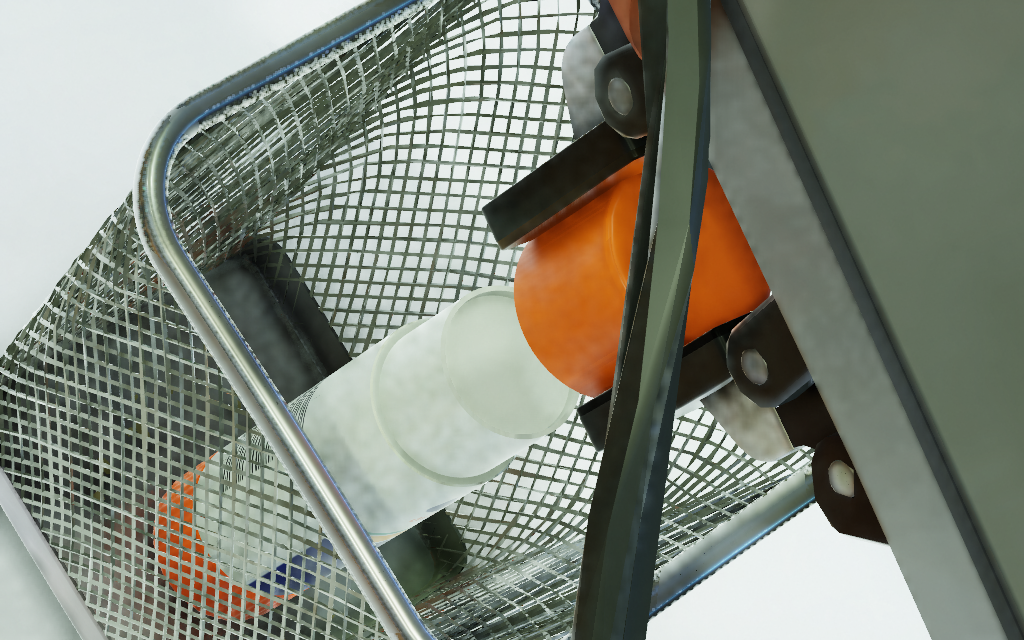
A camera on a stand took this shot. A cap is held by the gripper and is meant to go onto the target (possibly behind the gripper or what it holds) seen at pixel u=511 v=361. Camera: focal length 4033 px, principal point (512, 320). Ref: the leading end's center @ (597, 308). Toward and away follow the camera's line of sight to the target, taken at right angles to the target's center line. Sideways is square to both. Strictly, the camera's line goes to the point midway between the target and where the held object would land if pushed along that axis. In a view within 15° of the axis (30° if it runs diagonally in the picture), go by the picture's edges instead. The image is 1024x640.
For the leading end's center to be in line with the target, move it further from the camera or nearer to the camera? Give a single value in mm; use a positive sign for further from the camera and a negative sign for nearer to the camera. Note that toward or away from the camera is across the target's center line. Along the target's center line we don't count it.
+5.1
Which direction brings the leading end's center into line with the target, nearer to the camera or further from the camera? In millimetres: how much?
Further, 5.1 mm
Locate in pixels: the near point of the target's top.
(455, 397)
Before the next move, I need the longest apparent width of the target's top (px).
162 px
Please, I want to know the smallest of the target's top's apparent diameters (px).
129 px
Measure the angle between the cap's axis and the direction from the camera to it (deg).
37 deg
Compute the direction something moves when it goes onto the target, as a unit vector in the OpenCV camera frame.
[-0.49, 0.32, 0.81]
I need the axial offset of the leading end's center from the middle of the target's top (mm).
31.5 mm
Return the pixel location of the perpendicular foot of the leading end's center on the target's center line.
(621, 292)
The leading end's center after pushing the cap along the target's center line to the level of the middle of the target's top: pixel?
(488, 377)
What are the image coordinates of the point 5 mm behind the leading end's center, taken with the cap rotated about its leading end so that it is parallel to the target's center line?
(615, 296)
